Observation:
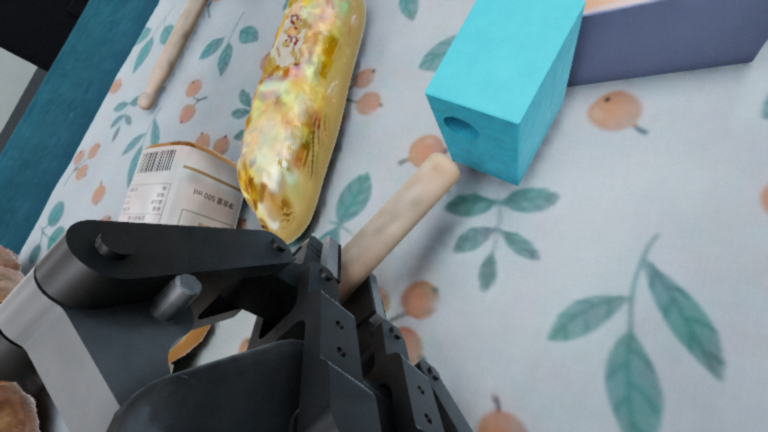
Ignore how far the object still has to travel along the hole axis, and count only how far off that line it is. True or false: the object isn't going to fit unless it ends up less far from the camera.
False
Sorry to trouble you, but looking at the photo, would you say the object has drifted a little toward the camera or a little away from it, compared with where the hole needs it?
toward
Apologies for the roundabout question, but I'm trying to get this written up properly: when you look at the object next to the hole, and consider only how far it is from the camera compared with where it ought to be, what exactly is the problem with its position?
It's too close to the camera
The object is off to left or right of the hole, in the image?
Right
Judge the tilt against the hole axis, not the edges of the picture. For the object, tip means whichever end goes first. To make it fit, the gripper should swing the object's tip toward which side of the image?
Left
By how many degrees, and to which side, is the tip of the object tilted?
14.2° to the right
